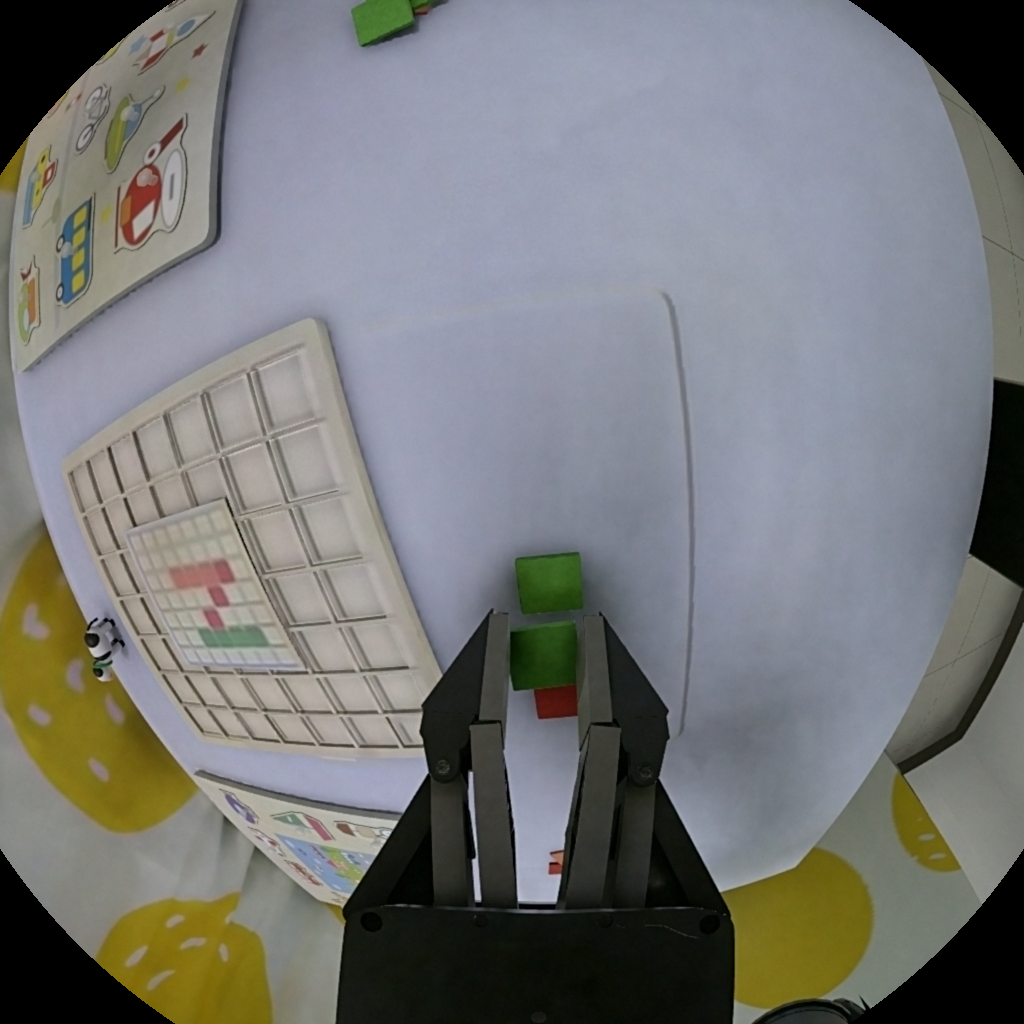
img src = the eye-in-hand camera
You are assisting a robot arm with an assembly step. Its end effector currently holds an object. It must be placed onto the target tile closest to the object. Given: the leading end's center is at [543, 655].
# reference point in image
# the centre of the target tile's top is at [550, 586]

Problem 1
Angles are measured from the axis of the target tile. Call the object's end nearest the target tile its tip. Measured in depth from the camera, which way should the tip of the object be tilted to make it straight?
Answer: Toward the camera

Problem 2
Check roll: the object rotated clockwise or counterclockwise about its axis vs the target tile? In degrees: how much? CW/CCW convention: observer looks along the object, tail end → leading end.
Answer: 3° counterclockwise

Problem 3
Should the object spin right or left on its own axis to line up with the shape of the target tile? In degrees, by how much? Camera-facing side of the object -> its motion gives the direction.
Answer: 3° right

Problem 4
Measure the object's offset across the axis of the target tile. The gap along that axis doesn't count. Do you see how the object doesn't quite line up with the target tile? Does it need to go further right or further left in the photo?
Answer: It needs to go further right.

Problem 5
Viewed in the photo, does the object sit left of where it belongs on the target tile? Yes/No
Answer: Yes

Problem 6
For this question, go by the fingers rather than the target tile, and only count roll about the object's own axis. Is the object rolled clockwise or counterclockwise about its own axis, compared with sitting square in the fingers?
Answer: counterclockwise

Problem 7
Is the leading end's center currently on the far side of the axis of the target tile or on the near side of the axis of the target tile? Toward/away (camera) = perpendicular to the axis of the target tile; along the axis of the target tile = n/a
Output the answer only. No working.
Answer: far side

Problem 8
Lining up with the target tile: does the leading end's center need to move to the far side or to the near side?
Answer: near side

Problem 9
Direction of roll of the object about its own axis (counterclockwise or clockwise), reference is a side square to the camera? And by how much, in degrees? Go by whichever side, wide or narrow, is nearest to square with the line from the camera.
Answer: 6° counterclockwise

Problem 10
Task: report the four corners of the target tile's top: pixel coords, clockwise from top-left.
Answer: [514, 560], [580, 554], [583, 609], [521, 615]

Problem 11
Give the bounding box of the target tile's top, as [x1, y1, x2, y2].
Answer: [514, 554, 583, 615]

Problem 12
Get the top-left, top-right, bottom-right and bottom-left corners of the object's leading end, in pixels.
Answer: [502, 628], [574, 619], [581, 679], [513, 687]

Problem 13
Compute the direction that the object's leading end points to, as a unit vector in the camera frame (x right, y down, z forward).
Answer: [0.05, -0.20, 0.98]

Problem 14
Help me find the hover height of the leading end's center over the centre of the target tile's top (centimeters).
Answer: 2.69

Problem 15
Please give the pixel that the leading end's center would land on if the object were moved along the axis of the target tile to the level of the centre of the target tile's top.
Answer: [541, 614]

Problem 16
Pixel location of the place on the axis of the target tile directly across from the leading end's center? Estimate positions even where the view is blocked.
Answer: [553, 625]
